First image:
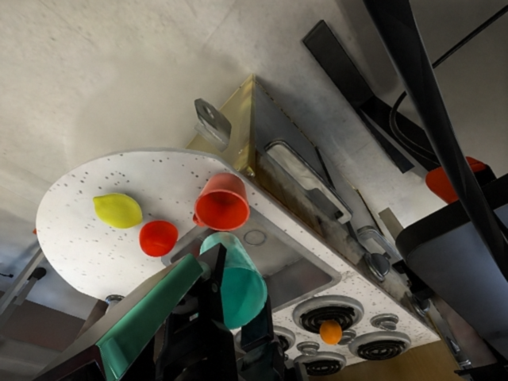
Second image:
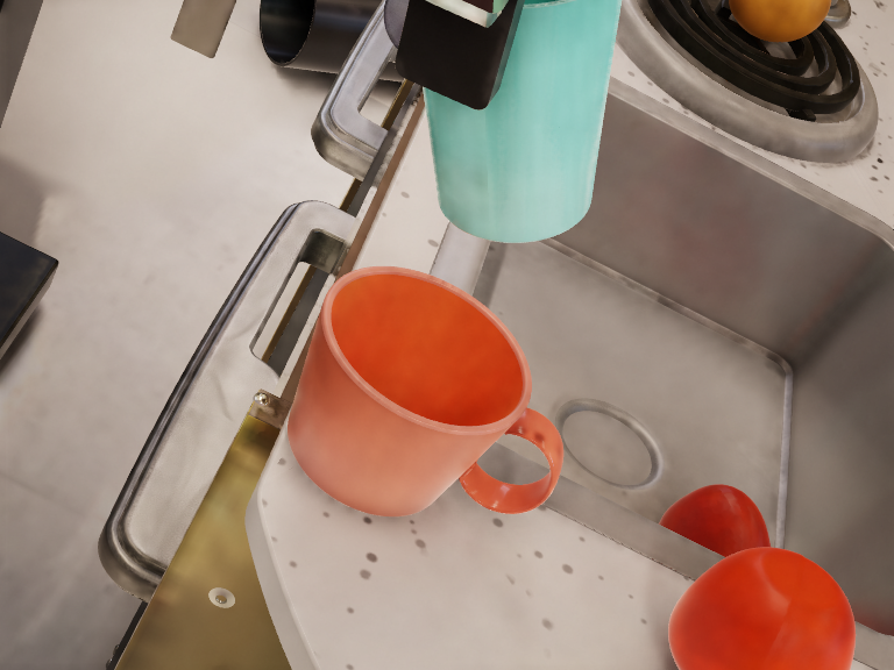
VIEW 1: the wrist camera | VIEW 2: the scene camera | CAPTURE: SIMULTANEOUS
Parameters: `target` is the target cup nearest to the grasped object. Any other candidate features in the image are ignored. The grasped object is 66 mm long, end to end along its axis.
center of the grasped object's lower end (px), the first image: (220, 249)
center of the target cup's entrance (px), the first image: (222, 212)
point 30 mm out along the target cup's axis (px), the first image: (218, 233)
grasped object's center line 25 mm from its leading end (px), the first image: (224, 264)
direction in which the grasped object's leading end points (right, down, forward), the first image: [-0.24, -0.25, 0.94]
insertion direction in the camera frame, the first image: [0.01, -0.61, 0.80]
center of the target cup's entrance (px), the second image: (429, 345)
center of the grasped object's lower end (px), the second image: (514, 199)
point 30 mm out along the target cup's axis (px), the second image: (481, 260)
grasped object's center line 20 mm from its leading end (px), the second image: (514, 129)
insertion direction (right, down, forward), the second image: [-0.42, 0.69, 0.59]
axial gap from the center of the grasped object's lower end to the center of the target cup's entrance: 46.4 mm
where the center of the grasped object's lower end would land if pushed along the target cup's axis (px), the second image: (434, 332)
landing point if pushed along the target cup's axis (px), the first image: (226, 214)
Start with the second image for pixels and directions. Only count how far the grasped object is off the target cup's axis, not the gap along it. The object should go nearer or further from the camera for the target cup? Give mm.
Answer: Nearer, 5.7 mm.
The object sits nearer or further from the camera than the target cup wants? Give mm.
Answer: Further, 5.7 mm.
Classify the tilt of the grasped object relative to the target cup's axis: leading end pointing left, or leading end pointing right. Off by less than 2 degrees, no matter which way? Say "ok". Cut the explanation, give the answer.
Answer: right
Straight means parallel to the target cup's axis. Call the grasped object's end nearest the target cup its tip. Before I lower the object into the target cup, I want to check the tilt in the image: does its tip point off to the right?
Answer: Yes
